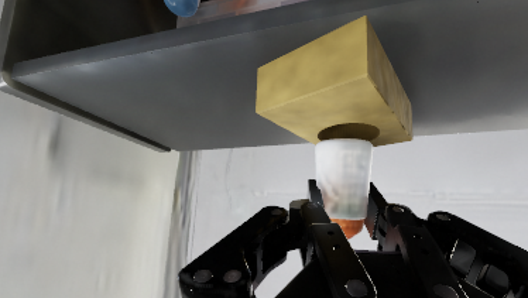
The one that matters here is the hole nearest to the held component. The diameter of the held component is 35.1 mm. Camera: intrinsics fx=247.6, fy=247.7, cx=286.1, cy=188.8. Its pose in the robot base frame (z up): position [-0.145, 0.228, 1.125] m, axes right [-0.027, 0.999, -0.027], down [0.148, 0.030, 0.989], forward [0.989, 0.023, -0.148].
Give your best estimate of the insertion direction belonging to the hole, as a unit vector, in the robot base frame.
[0.00, 0.00, -1.00]
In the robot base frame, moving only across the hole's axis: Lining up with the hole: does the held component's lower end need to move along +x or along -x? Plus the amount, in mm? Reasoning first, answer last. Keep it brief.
Move right ≈ 2.6 mm, along [-0.26, 0.97, 0.00]
Move farther from the camera ≈ -5.9 mm, along [0.97, 0.26, 0.00]
x: 2.6 × -0.26 + -5.9 × 0.97 = -6.4 mm
So: 6.4 mm -x
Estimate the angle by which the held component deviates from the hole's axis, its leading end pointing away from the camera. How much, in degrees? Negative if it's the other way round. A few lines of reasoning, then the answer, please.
If it were straight, the held component would be seen about 71° from end-on
It's seen about 79° from end-on
Its rear end leans 79 - 71 = 8° farther from the camera, so its leading end points closer to the camera
So: -8
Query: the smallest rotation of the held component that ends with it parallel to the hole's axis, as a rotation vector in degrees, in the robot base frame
[0, -9, 0]
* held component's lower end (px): (343, 143)
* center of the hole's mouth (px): (347, 135)
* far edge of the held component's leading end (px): (344, 148)
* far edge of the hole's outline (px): (347, 145)
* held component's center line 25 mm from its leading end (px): (342, 183)
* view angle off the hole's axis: 69 degrees
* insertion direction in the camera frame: [0.03, -0.99, 0.15]
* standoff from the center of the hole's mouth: 2.8 mm
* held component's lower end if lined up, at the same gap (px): (347, 139)
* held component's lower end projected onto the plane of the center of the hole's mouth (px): (343, 139)
